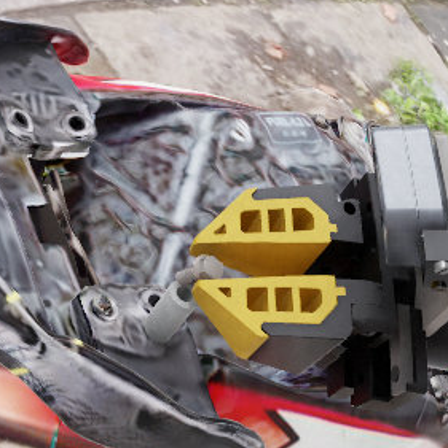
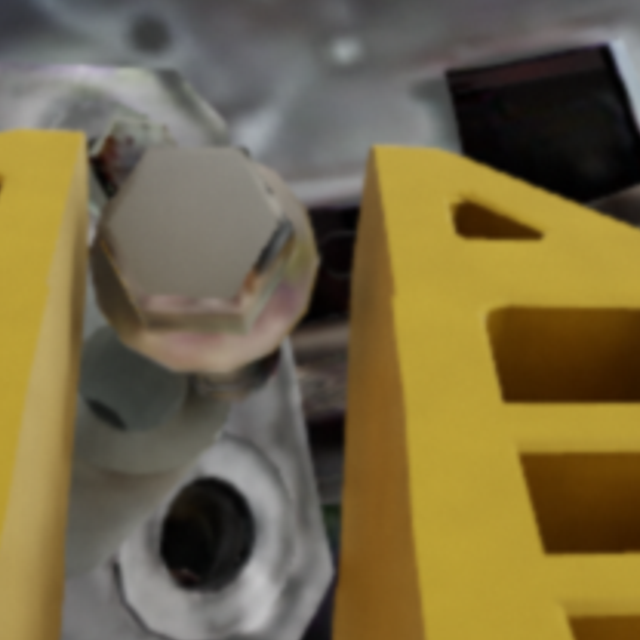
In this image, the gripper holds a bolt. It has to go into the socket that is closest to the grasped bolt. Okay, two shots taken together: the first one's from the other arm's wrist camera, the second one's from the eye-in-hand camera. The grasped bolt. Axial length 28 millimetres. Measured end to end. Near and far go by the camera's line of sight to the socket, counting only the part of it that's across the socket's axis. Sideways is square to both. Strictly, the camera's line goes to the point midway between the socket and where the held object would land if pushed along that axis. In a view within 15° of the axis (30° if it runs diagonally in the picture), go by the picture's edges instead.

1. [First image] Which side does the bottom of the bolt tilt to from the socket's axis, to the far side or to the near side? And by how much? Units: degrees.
far side, 12°
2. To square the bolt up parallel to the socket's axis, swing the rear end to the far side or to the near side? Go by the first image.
far side
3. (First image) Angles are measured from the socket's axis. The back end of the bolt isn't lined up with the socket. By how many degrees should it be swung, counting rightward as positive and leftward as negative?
-18°
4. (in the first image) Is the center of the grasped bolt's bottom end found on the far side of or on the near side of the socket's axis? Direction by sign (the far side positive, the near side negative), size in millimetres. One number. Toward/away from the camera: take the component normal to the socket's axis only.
4.4
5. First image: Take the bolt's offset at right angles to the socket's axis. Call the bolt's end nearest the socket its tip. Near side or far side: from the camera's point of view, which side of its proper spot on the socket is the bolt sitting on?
Far side
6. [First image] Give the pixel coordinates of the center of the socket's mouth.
(184,294)
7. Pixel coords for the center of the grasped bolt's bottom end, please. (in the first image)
(180,278)
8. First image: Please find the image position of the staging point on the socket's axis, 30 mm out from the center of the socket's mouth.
(211,257)
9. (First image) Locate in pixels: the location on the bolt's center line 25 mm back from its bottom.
(211,268)
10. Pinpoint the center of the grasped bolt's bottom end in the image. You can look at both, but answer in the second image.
(232,359)
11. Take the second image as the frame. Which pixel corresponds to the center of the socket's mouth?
(131,375)
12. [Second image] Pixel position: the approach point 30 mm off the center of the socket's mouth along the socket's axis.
(256,184)
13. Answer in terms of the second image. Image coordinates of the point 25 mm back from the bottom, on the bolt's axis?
(200,244)
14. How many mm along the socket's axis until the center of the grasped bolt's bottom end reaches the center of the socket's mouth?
1.9 mm
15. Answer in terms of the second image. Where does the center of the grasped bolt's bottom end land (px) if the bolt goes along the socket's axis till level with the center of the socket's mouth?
(225,368)
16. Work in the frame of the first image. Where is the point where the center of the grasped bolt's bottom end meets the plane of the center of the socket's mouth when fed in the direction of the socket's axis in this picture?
(179,280)
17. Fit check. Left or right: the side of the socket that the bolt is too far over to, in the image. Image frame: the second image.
Right
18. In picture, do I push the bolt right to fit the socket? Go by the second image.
No
